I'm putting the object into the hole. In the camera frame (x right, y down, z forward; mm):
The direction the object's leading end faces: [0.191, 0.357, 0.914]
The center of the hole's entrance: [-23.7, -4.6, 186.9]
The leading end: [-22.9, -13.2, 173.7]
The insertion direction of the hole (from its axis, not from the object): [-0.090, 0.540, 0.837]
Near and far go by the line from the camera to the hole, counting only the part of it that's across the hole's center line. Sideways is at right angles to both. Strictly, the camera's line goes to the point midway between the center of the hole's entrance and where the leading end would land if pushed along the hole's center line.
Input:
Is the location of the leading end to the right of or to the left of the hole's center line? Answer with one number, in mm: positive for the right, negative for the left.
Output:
-0.6

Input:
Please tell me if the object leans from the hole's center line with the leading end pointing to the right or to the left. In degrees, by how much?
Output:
17° right

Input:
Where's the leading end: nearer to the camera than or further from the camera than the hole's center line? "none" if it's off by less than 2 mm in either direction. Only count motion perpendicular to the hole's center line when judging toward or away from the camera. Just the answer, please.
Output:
none

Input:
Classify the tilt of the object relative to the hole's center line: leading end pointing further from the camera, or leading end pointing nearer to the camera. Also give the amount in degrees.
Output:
10° further
